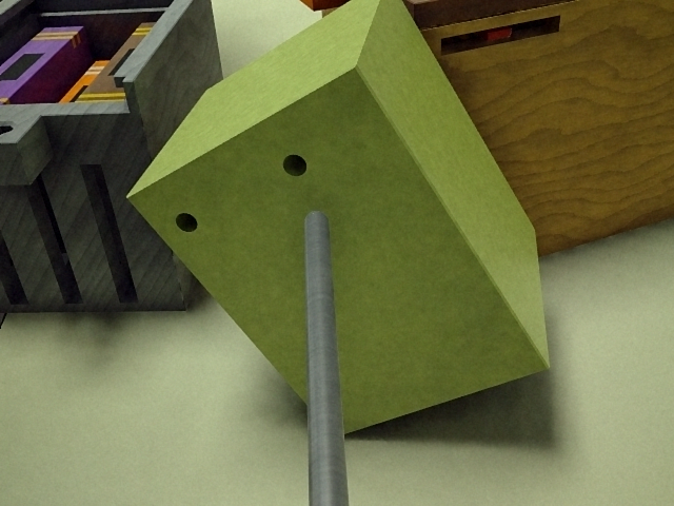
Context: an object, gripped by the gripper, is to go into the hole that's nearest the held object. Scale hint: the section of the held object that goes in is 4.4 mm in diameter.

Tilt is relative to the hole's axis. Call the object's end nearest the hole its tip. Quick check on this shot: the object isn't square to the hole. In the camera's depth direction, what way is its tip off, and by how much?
Away from the camera, 7°

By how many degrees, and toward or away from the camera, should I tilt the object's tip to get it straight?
7 degrees, toward the camera.

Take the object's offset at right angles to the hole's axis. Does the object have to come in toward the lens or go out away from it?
out

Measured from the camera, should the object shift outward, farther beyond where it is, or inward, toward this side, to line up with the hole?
Outward

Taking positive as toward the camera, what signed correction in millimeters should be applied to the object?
-3.2 mm

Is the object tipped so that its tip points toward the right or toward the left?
Its tip points toward the left.

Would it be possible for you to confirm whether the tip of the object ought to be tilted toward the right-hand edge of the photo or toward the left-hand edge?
It ought to be tilted toward the right-hand edge.

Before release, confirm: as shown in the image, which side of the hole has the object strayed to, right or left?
Right

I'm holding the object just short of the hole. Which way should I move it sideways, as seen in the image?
Left.
